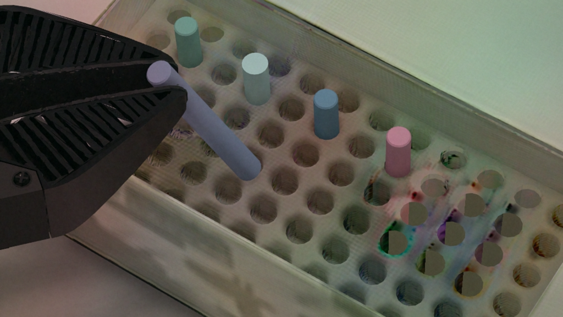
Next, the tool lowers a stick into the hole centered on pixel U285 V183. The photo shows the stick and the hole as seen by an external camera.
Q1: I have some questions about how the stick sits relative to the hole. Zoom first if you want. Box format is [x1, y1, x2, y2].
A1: [160, 70, 350, 260]
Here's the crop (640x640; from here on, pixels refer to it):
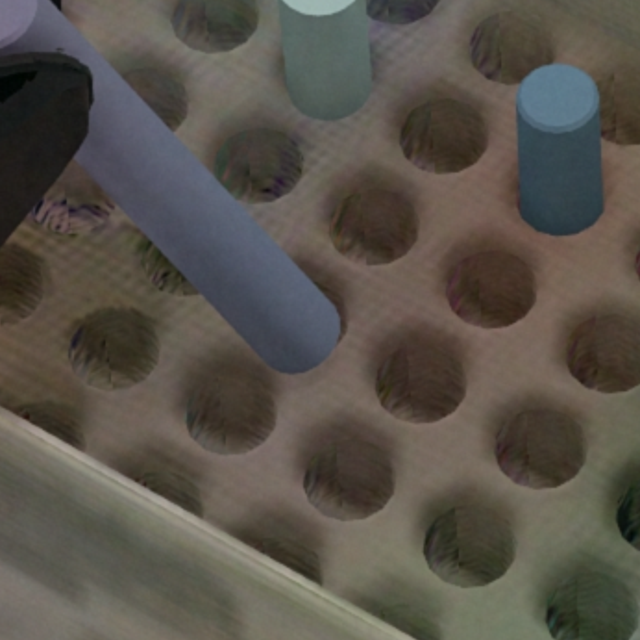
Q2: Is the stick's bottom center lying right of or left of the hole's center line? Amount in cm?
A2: left, 1.1 cm
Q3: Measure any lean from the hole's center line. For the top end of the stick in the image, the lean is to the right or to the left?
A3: left
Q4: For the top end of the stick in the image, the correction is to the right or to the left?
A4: right
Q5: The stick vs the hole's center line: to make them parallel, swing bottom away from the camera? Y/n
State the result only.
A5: no
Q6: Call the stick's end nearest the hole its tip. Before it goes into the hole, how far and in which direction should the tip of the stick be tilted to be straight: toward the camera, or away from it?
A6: 5° toward the camera
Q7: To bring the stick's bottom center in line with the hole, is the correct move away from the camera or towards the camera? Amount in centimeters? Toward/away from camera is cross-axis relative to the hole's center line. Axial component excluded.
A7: towards, 0.5 cm
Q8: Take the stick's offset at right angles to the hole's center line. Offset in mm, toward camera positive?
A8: -5 mm
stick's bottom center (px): x=298, y=333
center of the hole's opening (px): x=421, y=383
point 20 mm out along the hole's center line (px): x=413, y=273
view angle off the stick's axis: 33°
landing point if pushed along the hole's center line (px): x=300, y=347
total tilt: 20°
